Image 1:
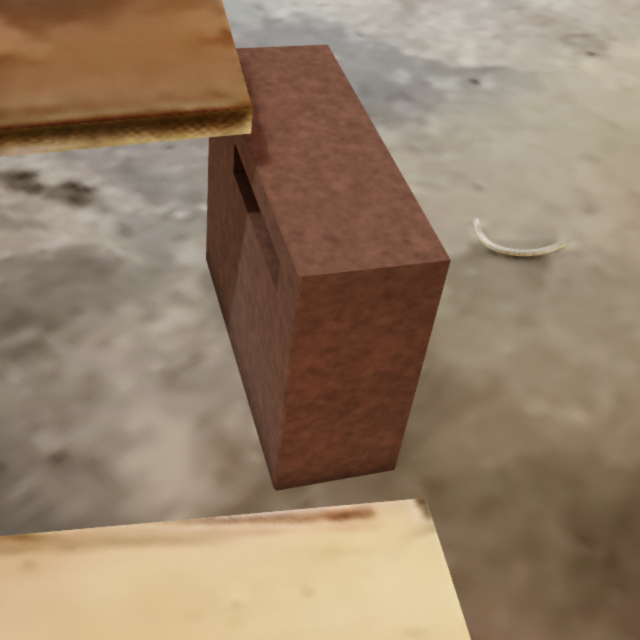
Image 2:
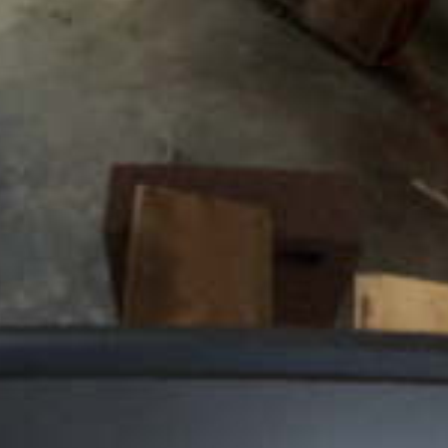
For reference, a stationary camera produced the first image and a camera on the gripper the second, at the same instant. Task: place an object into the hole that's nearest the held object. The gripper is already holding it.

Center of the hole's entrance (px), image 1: (254, 213)
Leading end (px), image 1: (234, 50)
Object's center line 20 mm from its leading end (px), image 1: (145, 57)
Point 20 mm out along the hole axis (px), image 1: (168, 221)
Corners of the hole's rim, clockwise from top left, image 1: (234, 142), (280, 262), (277, 293), (233, 172)
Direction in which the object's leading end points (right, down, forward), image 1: [0.96, -0.15, 0.24]
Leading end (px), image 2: (204, 201)
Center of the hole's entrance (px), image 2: (258, 256)
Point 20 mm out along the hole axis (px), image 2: (259, 302)
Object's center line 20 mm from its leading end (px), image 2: (202, 252)
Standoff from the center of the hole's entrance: 0.16 cm
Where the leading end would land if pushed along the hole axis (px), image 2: (204, 198)
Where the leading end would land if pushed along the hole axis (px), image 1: (241, 50)

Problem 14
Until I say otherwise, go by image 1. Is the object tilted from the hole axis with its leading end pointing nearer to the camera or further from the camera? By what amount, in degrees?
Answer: 1° nearer

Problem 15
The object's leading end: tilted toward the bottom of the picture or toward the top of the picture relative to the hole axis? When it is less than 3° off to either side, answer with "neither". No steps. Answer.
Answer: neither

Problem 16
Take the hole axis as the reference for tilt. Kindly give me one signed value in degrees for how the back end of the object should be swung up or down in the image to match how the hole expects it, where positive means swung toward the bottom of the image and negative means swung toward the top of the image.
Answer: -2°

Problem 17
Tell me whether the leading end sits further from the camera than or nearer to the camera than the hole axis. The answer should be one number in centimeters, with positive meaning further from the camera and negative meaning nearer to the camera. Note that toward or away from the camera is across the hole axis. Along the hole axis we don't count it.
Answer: -0.04

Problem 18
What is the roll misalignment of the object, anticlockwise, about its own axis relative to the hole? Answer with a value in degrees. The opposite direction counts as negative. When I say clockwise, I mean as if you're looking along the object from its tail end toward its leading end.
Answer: -12

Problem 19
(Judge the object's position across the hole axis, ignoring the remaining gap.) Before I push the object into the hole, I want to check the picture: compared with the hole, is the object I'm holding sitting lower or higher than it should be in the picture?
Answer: higher

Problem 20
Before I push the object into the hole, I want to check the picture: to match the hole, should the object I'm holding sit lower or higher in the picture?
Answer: lower

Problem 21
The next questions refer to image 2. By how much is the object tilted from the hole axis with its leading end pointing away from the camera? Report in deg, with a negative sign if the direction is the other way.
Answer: -2
